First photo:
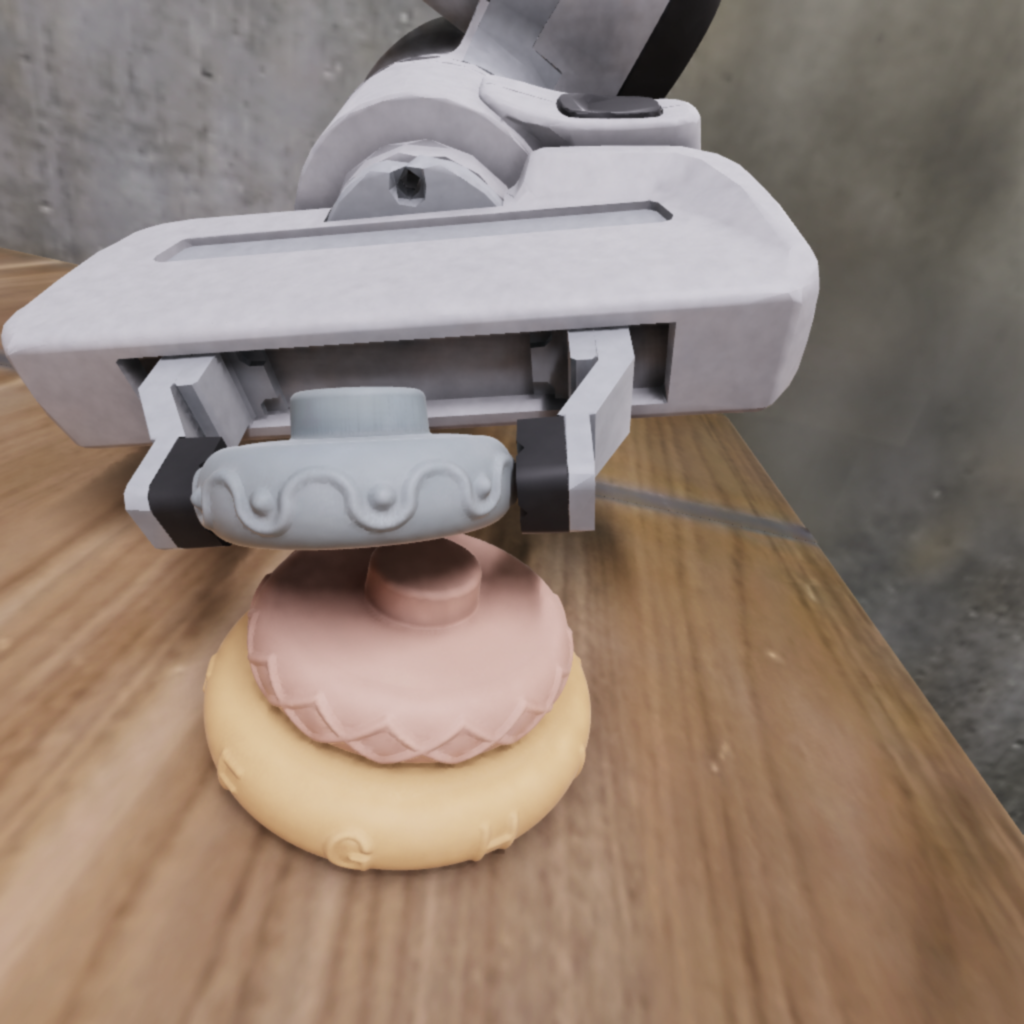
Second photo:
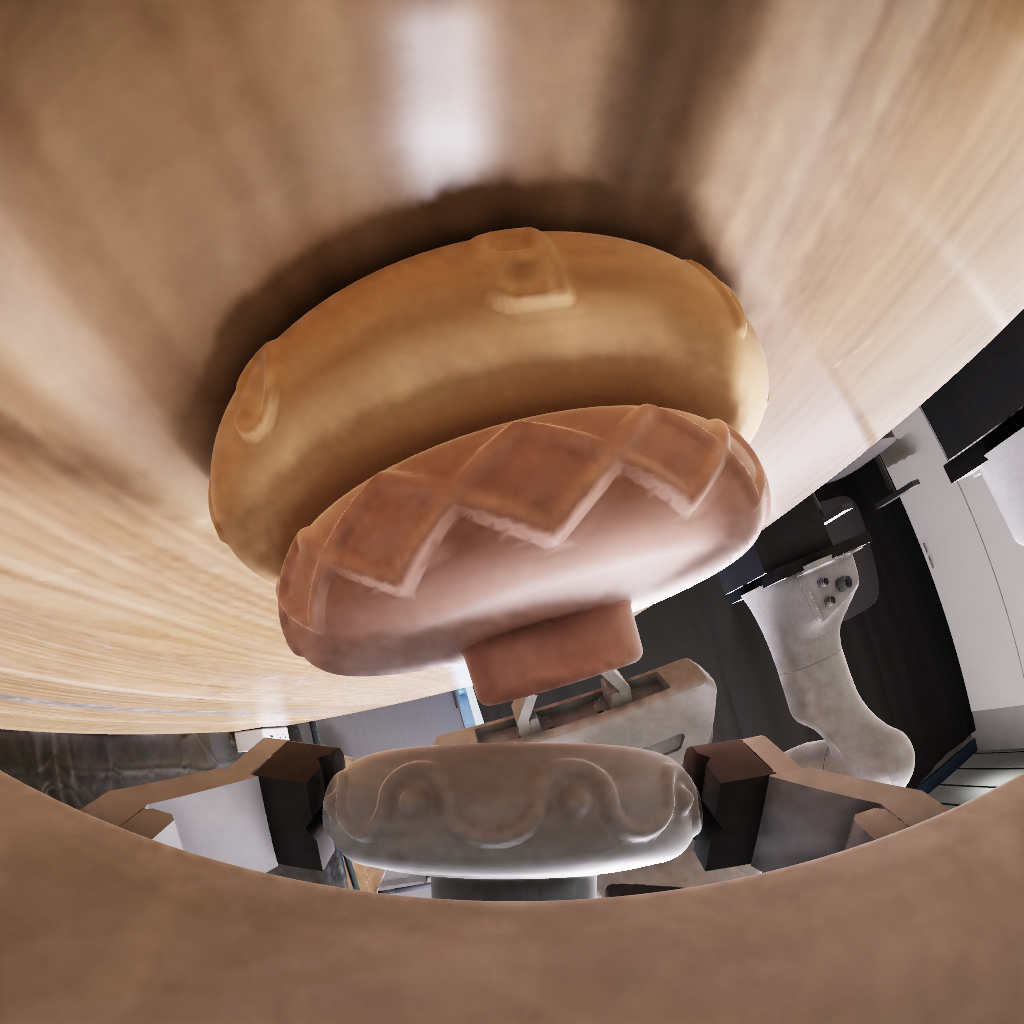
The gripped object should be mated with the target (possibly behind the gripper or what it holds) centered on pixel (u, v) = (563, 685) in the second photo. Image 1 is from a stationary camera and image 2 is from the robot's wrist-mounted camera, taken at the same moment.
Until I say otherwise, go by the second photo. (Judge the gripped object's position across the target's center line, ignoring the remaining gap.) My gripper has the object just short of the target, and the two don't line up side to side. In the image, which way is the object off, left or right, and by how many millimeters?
Left, 11.9 mm
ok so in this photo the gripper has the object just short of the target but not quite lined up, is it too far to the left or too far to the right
too far to the left
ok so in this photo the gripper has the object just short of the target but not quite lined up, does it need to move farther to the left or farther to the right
farther to the right
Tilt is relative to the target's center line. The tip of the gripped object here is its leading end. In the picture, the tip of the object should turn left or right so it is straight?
left
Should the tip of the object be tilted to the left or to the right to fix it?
The tip should be tilted to the left.
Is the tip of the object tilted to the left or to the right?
The tip is tilted to the right.
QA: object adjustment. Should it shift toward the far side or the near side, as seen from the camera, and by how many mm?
Near side, 11.7 mm
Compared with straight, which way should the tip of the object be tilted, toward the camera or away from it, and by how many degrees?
Toward the camera, 20°
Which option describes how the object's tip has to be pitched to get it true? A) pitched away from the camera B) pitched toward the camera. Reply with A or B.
B
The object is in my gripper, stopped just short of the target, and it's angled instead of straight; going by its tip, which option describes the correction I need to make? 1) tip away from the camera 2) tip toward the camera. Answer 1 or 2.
2
